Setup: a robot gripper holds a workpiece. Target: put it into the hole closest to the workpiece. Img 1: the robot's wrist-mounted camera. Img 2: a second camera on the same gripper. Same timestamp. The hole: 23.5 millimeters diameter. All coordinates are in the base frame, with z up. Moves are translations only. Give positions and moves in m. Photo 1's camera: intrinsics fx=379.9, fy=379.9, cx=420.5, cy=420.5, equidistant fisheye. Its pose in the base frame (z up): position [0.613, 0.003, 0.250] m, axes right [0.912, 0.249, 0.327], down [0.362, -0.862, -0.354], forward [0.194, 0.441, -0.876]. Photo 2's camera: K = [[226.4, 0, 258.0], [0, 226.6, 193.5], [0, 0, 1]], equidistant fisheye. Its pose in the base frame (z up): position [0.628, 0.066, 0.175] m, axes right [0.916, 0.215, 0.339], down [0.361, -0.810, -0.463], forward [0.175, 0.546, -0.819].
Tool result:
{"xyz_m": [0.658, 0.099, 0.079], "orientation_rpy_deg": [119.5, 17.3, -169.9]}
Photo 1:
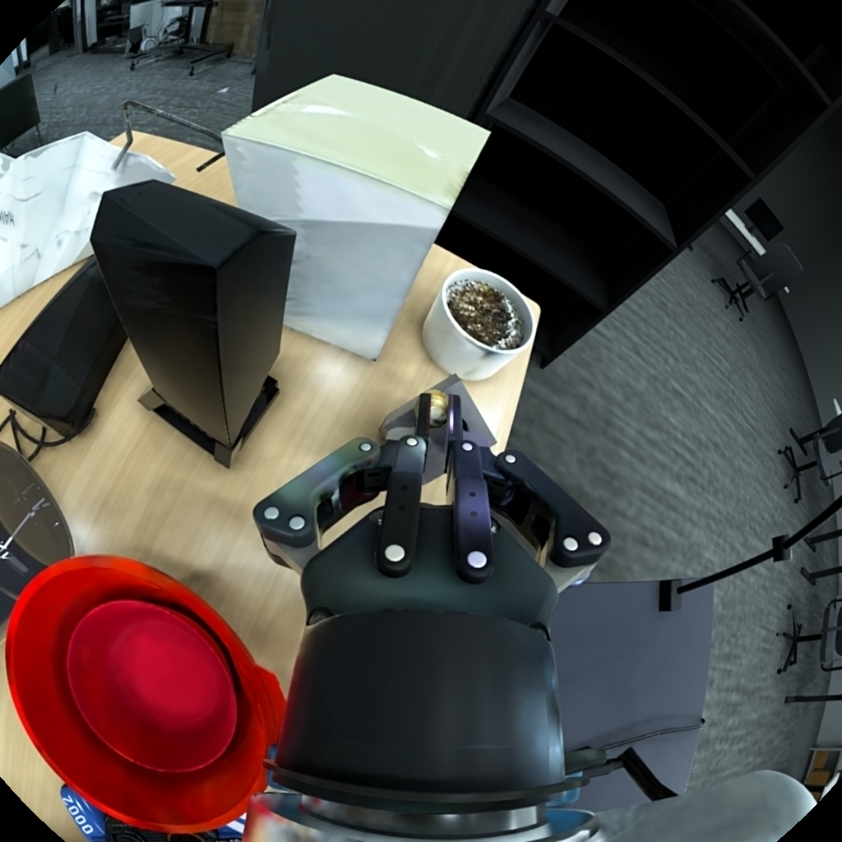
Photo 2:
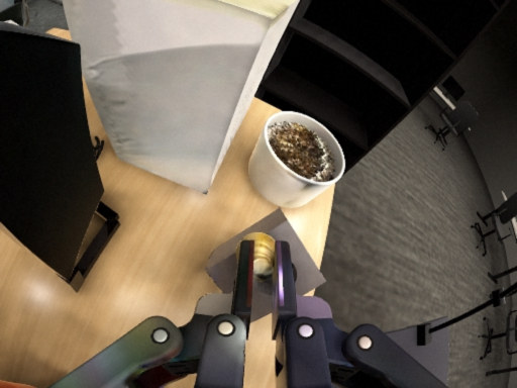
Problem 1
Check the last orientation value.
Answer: [119.5, 17.3, -169.9]
